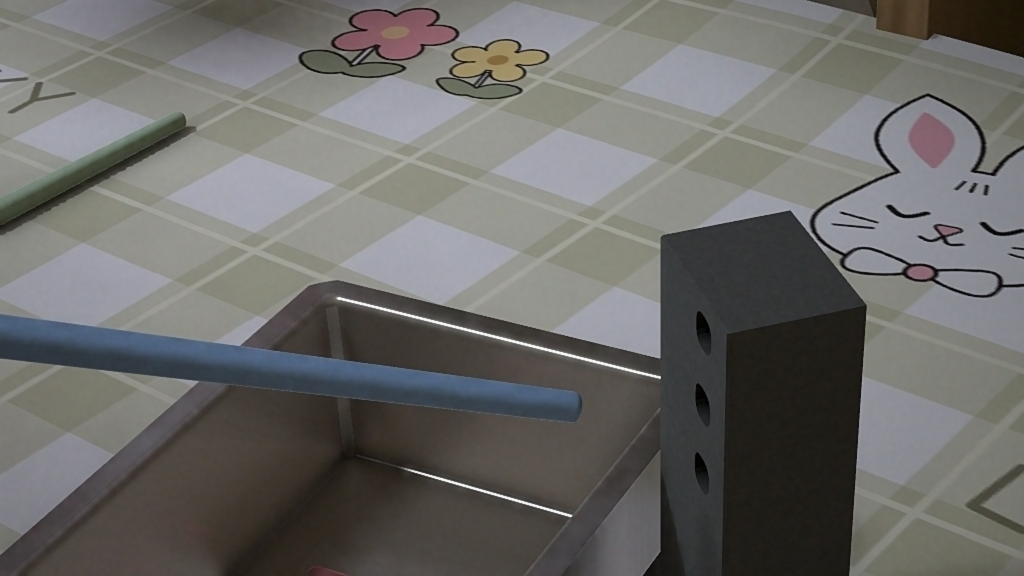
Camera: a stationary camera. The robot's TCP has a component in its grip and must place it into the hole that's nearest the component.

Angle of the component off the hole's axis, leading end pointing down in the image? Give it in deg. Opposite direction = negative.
+18.5
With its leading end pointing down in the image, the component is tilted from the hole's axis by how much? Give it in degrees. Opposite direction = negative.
+18.5
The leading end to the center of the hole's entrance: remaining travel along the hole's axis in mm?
22 mm
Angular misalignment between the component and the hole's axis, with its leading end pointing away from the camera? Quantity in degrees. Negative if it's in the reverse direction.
-0.4
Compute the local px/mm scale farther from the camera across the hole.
1.7
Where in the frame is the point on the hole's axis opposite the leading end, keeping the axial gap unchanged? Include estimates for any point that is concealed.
[584, 430]
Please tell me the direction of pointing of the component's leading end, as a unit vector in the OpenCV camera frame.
[0.98, 0.13, 0.18]
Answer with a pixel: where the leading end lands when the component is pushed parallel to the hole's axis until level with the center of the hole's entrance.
[698, 383]
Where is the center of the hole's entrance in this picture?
[702, 405]
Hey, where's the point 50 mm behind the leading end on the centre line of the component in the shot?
[288, 371]
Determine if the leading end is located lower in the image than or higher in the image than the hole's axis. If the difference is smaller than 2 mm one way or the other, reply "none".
higher
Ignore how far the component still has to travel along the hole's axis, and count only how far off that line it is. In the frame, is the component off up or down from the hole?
up
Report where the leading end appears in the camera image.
[580, 408]
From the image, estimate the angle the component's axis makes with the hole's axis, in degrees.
18.5°
